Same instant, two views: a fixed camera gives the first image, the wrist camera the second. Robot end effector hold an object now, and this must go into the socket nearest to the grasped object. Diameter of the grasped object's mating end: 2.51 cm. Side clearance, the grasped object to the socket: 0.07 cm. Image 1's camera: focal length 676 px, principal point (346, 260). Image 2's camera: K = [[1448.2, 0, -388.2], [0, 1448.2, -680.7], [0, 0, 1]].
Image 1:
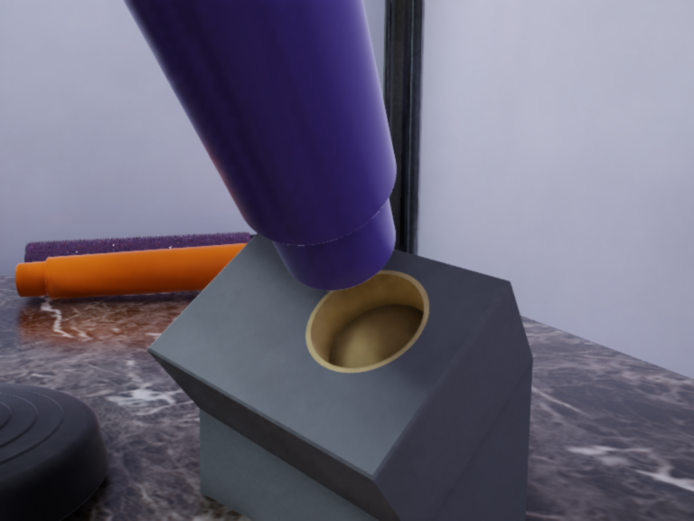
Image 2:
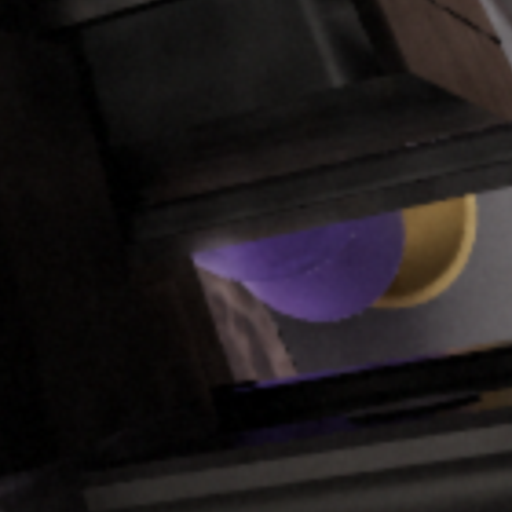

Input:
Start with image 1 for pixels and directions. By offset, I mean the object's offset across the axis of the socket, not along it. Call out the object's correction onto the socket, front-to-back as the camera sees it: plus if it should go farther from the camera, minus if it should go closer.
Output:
-7.2 mm
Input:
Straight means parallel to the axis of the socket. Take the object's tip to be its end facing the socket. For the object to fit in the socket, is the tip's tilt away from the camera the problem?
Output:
Yes
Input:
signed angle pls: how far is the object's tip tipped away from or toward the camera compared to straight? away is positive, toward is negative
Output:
+13°
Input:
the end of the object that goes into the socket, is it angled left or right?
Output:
left
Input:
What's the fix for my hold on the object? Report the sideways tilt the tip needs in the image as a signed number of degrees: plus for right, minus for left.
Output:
4°
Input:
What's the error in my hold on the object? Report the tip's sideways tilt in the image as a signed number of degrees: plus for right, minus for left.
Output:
-4°
